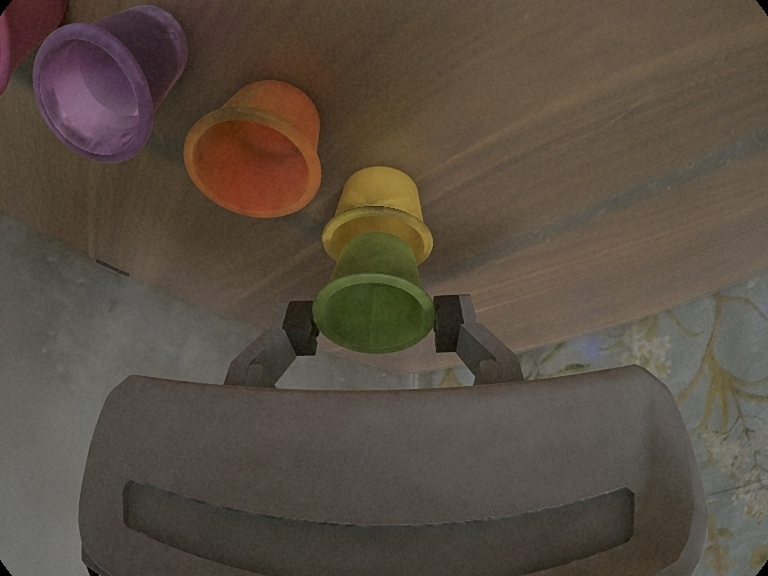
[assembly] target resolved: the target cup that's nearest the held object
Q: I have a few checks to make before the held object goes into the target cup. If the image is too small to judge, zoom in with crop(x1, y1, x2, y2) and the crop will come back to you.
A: crop(260, 190, 470, 400)
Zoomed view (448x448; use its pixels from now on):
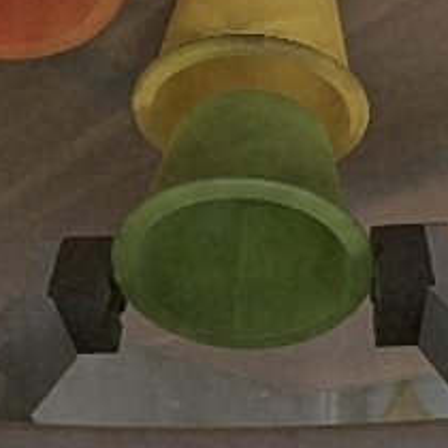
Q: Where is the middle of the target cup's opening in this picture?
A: (249, 122)
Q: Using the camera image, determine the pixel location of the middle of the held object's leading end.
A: (250, 152)
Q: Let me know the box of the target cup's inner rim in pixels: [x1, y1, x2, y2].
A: [150, 57, 349, 173]
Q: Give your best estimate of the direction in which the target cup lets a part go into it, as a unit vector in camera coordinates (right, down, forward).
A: [0.05, -0.88, 0.47]
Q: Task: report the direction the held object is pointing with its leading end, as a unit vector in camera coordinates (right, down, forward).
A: [0.02, -0.70, 0.72]
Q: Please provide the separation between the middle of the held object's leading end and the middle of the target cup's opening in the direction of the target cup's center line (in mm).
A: 8.5
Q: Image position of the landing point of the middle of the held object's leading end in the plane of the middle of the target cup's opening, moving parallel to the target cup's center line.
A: (252, 121)
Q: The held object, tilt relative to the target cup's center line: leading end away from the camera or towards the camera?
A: away
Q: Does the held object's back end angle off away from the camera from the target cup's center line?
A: no
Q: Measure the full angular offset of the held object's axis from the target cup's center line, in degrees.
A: 18
